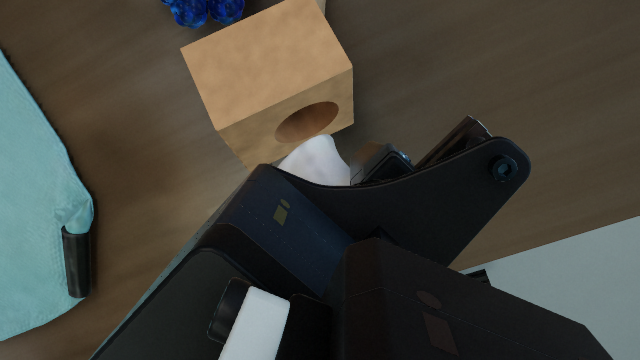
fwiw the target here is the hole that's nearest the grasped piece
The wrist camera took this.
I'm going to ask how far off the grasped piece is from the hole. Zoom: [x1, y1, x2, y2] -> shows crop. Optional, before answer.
[110, 40, 370, 300]
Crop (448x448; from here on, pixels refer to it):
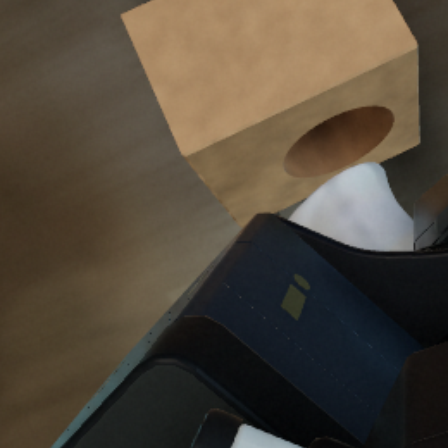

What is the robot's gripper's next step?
Swing the grasped piece's back end 14° left, pivoting on its leading end. Shift the grasped piece 9.0 mm right and 17.8 mm away from the camera. Then push it straight in.

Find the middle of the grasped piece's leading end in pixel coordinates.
(329, 210)

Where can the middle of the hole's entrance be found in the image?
(339, 143)

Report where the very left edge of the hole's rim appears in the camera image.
(284, 171)

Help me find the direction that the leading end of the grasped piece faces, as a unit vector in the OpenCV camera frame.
[-0.63, -0.72, 0.28]

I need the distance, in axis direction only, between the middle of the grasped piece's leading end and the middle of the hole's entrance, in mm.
20.8

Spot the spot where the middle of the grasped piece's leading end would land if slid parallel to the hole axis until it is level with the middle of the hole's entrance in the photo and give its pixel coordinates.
(290, 131)
